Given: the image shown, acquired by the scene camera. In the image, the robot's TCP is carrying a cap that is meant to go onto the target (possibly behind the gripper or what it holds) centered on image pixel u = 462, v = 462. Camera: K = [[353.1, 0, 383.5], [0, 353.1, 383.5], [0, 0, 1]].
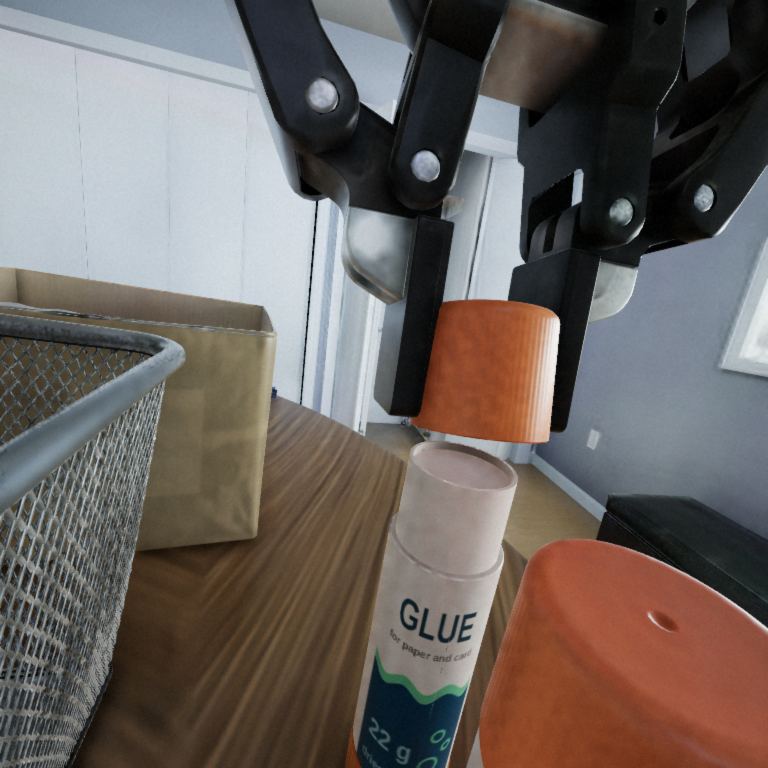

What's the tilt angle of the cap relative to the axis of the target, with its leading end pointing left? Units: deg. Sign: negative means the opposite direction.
-7

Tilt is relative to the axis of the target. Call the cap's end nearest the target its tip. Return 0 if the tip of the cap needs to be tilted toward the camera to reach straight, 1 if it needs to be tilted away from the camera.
1

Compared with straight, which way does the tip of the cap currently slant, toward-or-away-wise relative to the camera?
Toward the camera

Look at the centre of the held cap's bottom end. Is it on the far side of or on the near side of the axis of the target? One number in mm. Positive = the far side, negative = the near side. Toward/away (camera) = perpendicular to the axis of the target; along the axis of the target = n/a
-3.1

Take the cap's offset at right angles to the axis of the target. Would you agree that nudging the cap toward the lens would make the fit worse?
Yes

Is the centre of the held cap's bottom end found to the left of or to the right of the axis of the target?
right

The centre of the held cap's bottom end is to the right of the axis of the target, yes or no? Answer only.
yes
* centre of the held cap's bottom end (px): (476, 430)
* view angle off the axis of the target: 67°
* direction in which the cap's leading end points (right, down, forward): [-0.11, 0.99, 0.00]
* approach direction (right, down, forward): [-0.16, 0.96, 0.24]
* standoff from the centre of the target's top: 9.0 mm
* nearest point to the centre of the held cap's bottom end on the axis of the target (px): (471, 424)
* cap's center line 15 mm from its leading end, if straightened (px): (492, 360)
